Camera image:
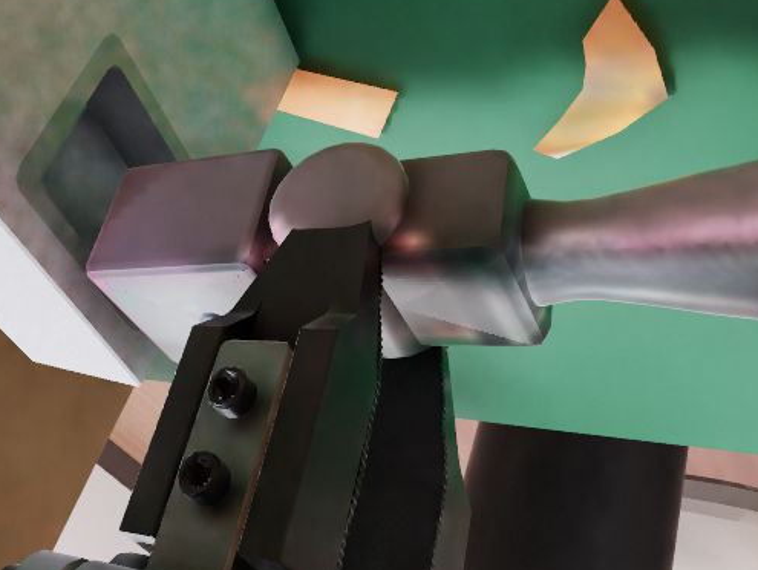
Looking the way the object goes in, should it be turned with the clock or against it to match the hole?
With it
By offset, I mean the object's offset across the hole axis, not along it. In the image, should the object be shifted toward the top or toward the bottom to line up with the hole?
Toward the top
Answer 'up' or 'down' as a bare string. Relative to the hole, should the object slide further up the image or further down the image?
up
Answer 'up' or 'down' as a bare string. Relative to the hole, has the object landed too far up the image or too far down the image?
down
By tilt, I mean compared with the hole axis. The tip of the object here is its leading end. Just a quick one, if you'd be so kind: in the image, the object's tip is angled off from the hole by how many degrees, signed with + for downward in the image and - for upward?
+9°
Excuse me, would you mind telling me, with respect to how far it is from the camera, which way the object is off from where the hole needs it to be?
Too far from the camera
